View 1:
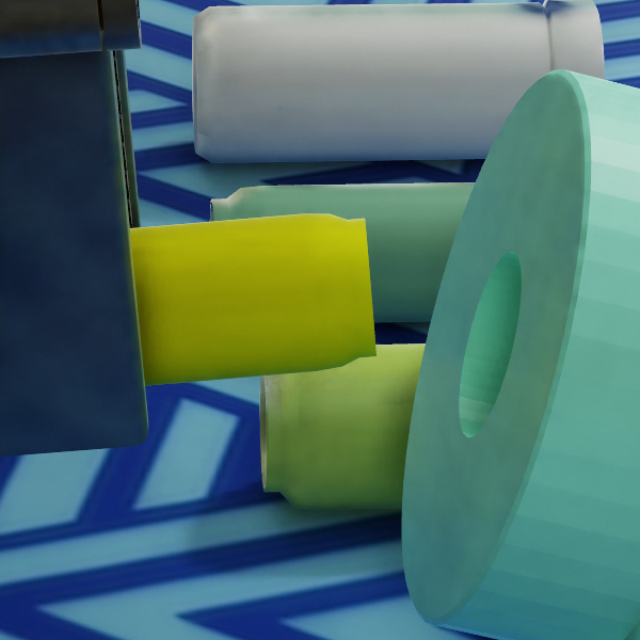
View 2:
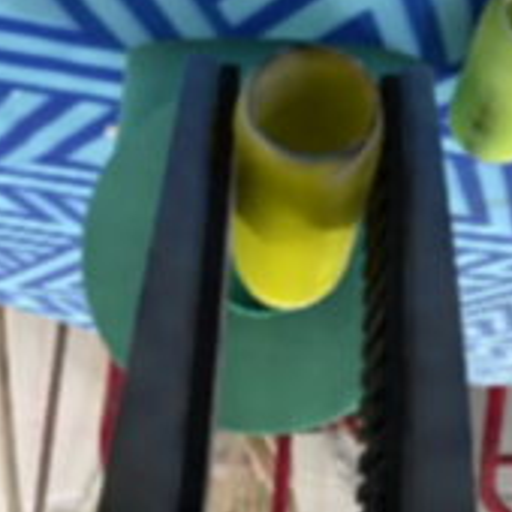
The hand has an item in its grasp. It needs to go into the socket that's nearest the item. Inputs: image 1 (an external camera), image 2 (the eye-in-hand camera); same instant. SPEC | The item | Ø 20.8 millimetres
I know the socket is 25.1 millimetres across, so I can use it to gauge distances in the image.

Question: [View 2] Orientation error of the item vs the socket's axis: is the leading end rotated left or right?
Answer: Left
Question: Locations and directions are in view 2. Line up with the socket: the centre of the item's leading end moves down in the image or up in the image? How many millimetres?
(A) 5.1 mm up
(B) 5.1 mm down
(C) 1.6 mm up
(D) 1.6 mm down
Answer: C
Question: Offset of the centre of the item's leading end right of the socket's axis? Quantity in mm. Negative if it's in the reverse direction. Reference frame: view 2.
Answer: 5.6
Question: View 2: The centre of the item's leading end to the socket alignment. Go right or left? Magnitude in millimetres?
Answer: Left, 5.6 mm
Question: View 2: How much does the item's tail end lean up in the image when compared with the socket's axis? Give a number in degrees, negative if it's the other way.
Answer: 21
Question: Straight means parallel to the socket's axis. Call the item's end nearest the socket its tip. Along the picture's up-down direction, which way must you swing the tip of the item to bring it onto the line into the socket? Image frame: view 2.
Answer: Upward
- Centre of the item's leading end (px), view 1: (370, 287)
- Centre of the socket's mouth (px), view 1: (489, 344)
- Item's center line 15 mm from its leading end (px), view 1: (257, 296)
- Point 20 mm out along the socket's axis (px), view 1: (345, 310)
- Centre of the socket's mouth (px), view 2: (261, 254)
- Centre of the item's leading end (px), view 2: (288, 261)
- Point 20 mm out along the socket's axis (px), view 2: (257, 253)
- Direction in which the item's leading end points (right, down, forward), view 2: [0.04, 0.56, 0.82]
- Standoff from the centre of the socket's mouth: 16.4 mm
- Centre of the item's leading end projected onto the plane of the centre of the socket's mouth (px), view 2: (288, 261)
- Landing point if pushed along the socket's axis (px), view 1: (488, 315)
